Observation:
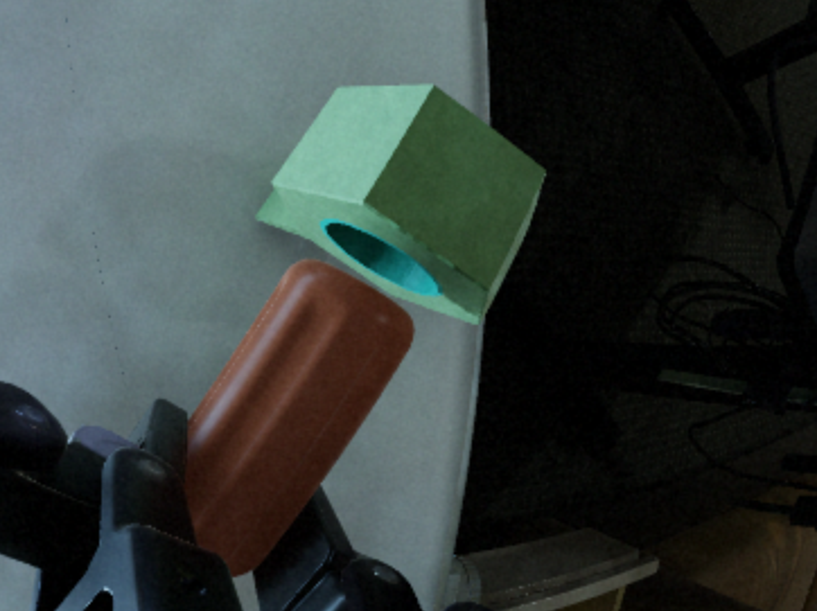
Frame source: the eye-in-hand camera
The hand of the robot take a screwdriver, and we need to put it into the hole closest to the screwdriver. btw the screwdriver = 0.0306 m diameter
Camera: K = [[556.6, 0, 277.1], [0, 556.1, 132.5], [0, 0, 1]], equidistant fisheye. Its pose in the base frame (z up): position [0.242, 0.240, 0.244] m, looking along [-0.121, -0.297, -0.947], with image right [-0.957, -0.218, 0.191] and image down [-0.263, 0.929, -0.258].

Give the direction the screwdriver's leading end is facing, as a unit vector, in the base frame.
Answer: [-0.33, -0.94, 0.07]
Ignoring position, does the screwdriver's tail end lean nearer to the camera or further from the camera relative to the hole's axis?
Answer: further
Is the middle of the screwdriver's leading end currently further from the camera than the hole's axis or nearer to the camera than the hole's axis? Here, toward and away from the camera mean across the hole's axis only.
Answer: nearer
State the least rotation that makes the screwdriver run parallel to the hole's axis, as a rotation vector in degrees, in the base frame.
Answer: [4, -1, -2]
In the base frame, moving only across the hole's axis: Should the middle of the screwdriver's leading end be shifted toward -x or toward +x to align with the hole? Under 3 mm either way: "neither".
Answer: -x
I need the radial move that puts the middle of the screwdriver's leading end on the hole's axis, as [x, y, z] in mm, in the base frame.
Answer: [-5.2, 2.0, -17.4]
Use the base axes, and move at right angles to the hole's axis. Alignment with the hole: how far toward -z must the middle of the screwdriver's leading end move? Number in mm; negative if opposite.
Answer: 17.4
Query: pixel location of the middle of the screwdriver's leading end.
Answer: (361, 287)
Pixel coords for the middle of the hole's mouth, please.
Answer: (380, 259)
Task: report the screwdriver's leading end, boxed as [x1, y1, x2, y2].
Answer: [306, 253, 417, 319]
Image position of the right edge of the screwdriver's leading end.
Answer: (416, 319)
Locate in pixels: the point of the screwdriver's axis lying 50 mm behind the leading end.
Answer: (232, 482)
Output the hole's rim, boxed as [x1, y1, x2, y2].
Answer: [325, 222, 437, 293]
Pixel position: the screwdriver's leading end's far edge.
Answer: (358, 292)
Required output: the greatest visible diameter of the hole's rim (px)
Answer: 128 px
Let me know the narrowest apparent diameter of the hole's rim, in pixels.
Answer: 31 px
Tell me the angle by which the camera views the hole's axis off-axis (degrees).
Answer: 76 deg
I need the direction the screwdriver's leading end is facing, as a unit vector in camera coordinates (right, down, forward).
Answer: [0.54, -0.80, 0.25]
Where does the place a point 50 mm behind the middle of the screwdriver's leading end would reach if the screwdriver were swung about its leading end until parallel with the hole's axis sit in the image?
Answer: (226, 484)
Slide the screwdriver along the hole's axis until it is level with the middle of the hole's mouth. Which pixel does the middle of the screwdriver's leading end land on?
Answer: (389, 241)
